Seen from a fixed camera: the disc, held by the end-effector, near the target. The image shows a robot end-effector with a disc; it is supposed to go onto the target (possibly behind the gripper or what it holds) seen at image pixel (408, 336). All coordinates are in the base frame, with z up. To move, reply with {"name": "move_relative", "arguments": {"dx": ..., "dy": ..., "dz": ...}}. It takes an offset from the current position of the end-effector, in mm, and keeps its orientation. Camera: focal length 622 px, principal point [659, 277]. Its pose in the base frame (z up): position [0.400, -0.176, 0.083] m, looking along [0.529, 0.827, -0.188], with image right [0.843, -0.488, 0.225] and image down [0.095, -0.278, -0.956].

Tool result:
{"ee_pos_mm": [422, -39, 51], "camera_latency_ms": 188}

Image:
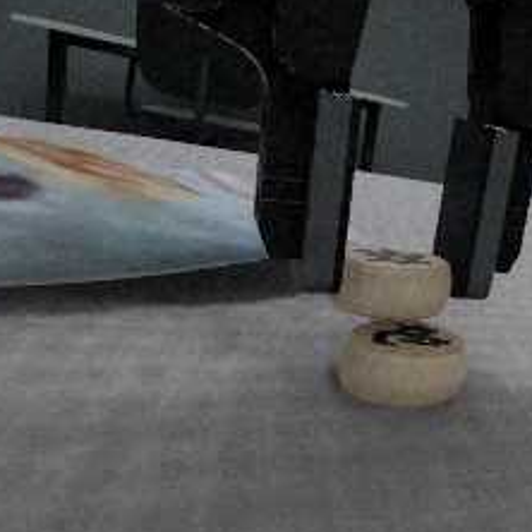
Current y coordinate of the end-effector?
-39
